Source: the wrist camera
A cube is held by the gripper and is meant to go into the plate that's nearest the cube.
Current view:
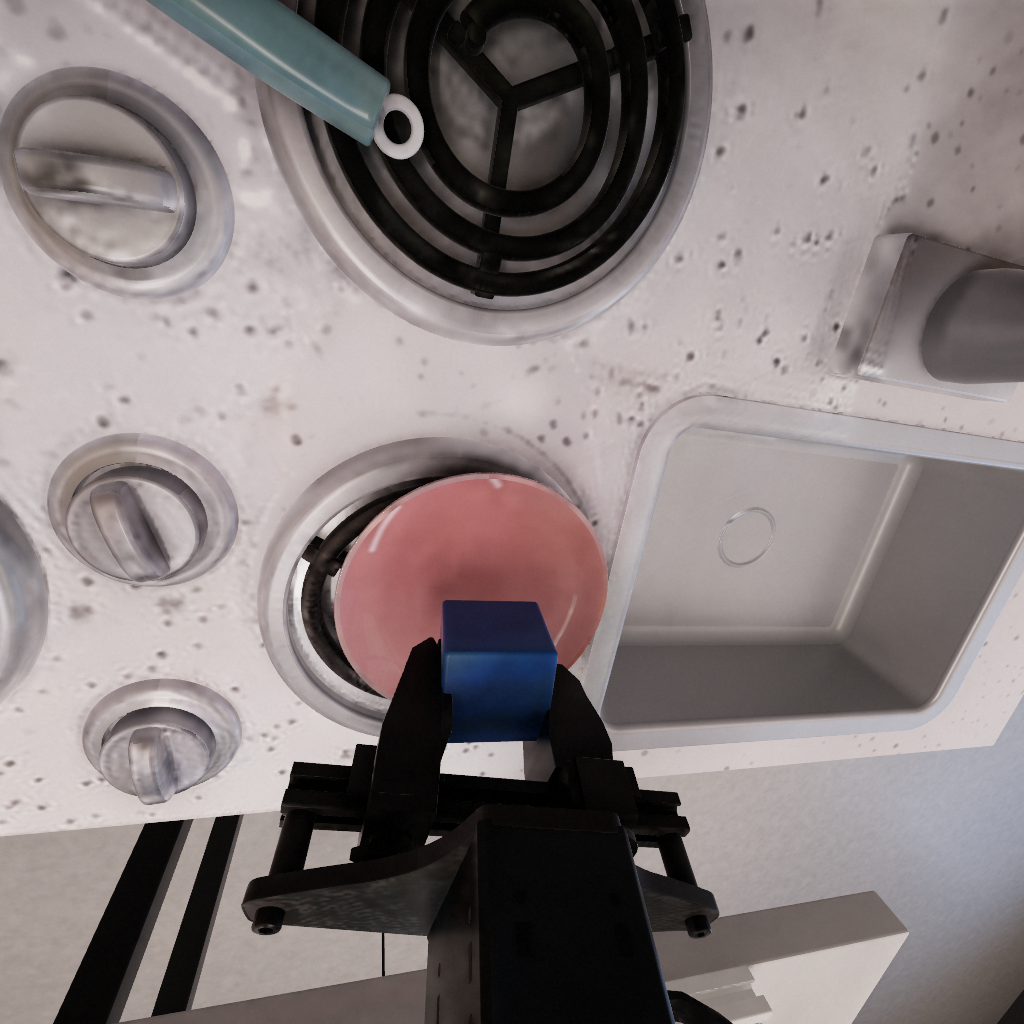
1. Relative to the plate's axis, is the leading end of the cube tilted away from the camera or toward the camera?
Away
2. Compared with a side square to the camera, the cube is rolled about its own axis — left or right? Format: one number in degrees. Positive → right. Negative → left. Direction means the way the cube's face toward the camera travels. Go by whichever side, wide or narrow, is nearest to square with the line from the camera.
14
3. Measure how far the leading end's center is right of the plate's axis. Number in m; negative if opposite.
-0.0012
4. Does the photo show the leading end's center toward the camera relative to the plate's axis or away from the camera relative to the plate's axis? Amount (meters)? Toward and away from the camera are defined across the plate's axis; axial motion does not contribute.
0.0007 m away
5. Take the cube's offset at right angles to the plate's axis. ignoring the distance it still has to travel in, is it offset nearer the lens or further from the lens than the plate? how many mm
further from the lens, 0.7 mm
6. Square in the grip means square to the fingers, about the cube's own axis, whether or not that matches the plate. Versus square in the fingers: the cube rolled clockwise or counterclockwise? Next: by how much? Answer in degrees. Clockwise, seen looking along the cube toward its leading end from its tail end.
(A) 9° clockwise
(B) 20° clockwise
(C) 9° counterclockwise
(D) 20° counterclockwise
C
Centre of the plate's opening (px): [479, 605]
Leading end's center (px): [487, 639]
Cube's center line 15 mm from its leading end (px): [492, 667]
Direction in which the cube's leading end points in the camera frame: [-0.14, -0.31, 0.94]
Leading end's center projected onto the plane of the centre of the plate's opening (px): [476, 608]
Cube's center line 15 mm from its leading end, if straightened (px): [496, 669]
